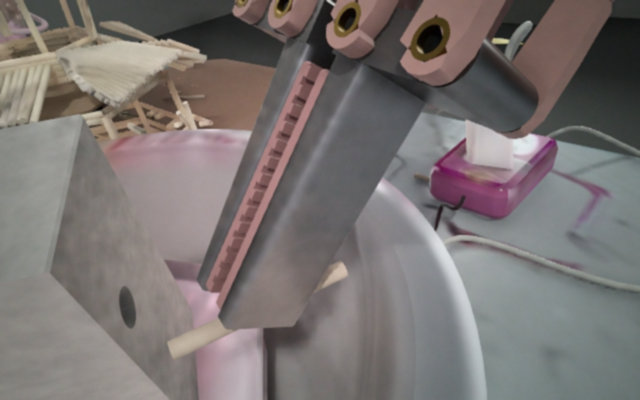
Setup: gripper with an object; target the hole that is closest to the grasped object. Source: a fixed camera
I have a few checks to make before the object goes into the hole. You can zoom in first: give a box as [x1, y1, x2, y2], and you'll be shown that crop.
[70, 220, 250, 400]
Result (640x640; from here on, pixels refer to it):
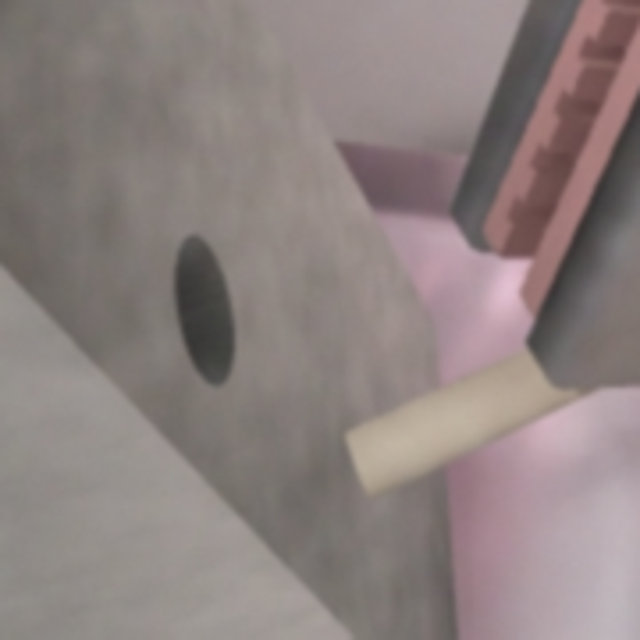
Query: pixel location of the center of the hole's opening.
(205, 309)
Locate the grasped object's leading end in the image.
(358, 466)
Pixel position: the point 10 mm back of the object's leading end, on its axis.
(503, 397)
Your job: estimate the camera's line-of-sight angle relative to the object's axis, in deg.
85
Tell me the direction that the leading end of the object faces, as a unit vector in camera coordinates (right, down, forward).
[-0.87, 0.35, -0.35]
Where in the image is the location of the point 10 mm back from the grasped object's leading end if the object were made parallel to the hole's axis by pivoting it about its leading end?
(508, 424)
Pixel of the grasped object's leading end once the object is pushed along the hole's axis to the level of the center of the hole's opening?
(243, 498)
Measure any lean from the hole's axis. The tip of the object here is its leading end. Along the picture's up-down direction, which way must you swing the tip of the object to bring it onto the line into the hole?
Upward
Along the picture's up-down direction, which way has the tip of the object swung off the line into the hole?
Downward
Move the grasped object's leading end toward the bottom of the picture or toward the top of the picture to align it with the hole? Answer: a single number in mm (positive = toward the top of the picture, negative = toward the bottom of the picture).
13
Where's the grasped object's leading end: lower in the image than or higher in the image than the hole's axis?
Lower
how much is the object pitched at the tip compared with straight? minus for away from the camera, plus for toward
+10°
